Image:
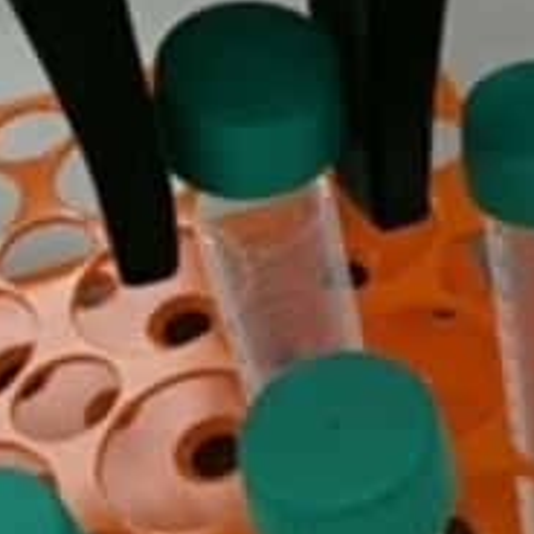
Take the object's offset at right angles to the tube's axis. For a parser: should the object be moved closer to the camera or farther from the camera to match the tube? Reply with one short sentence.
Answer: It should be moved closer to the camera.
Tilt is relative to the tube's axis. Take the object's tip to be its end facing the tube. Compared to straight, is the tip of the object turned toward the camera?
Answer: No
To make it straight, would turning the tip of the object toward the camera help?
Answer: Yes
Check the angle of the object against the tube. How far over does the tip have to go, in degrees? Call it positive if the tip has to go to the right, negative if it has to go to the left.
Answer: +8°
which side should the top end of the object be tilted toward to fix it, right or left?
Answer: left
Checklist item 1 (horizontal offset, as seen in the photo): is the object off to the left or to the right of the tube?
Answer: Right
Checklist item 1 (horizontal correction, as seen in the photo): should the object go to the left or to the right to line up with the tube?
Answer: Left
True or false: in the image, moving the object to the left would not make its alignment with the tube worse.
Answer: True
